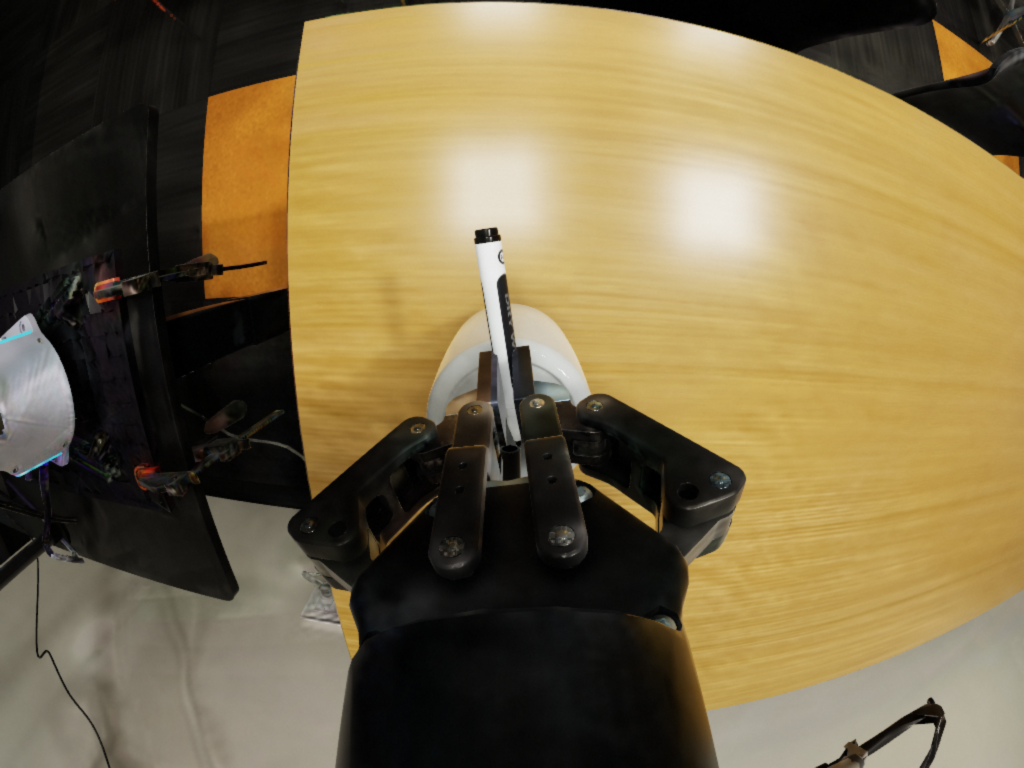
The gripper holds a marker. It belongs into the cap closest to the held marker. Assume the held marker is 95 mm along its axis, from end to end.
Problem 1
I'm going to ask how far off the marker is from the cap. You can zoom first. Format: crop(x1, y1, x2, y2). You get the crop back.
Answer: crop(460, 370, 580, 490)
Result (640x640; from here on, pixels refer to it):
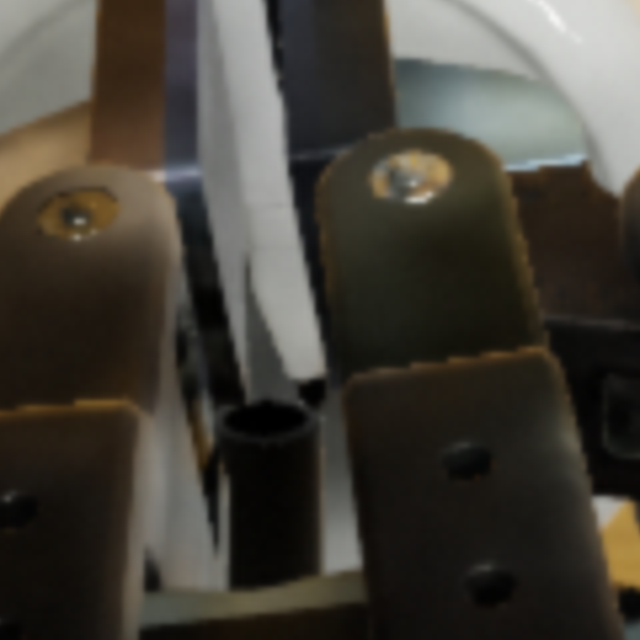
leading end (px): (315, 411)
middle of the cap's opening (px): (265, 419)
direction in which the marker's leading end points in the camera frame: [0.14, 0.93, 0.35]
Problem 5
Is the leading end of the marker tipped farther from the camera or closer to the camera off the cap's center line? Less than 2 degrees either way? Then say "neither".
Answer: farther
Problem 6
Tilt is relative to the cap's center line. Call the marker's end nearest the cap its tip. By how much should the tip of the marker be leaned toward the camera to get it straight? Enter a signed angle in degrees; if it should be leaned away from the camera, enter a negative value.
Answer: 5°
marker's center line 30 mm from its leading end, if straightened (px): (308, 68)
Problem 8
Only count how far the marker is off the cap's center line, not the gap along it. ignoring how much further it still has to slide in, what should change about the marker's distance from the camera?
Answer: make it farther
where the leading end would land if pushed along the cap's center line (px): (316, 453)
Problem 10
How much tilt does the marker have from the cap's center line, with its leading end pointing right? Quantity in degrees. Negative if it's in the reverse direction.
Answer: 7
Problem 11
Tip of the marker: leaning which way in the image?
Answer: Right
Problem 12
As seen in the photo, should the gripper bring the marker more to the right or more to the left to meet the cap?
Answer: It should bring it more to the left.
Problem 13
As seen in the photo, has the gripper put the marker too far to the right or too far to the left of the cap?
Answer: It has put it too far to the right.
